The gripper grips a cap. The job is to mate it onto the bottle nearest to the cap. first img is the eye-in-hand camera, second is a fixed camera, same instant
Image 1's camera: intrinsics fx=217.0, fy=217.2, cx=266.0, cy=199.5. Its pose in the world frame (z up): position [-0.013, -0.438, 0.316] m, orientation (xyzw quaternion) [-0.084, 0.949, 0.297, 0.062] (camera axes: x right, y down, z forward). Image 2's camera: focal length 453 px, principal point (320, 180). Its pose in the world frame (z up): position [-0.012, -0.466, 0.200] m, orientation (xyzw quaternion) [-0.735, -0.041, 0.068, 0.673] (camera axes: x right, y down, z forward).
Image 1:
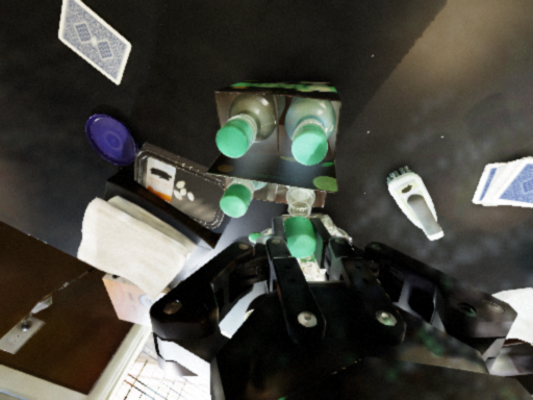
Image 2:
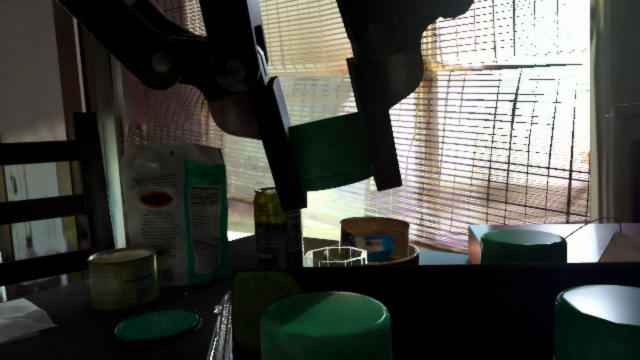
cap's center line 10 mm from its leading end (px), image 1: (298, 237)
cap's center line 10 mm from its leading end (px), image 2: (329, 150)
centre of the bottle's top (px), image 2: (335, 254)

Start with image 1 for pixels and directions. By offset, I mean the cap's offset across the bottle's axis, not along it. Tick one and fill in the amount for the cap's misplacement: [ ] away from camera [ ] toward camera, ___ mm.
Away from camera, 1.8 mm

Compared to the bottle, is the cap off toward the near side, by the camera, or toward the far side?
Toward the far side, 1.8 mm.

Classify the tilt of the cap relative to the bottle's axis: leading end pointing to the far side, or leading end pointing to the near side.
far side

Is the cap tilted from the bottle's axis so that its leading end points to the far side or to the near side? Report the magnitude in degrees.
3° to the far side
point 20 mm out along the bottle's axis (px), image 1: (298, 225)
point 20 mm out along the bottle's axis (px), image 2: (333, 190)
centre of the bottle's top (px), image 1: (299, 209)
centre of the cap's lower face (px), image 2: (336, 181)
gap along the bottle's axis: 22.4 mm
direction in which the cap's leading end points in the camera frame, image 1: [0.00, -0.52, 0.85]
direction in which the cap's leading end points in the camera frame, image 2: [0.21, 0.97, 0.13]

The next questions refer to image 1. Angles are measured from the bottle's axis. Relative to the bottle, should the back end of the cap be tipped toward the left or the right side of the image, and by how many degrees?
Toward the left side, 10 degrees

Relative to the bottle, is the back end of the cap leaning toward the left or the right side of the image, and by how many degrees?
Toward the right side, 10 degrees
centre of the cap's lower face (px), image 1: (296, 228)
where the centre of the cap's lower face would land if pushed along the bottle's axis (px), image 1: (297, 211)
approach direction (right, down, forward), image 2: [0.04, 1.00, 0.08]
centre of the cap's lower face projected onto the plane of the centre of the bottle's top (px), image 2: (339, 252)
